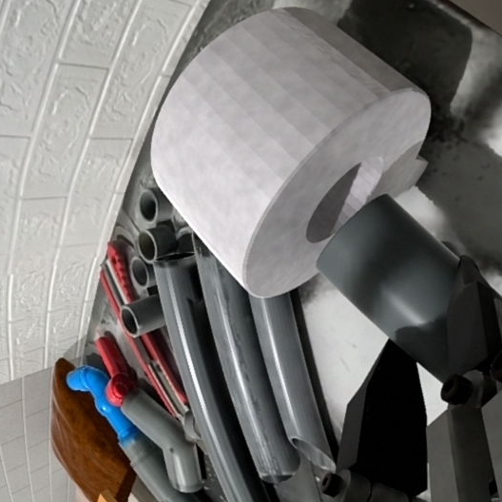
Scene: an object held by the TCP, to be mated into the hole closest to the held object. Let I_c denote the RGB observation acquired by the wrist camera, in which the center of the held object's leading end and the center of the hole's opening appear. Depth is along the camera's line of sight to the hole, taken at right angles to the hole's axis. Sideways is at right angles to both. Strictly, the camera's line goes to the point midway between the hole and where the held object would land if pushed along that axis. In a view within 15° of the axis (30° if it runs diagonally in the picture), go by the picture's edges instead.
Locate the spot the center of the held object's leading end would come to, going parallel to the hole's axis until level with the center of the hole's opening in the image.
[334, 215]
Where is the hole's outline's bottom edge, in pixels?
[309, 242]
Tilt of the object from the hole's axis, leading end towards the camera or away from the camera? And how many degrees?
Towards, 5°
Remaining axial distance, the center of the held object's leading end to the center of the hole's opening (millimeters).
7.9 mm
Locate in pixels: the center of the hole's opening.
[346, 200]
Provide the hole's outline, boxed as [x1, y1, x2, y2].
[306, 156, 383, 242]
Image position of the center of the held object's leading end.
[352, 231]
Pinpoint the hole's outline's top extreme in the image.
[382, 159]
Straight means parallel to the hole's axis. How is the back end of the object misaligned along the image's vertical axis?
Tilted down
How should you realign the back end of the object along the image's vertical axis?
Tilt it up
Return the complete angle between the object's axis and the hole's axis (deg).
6°
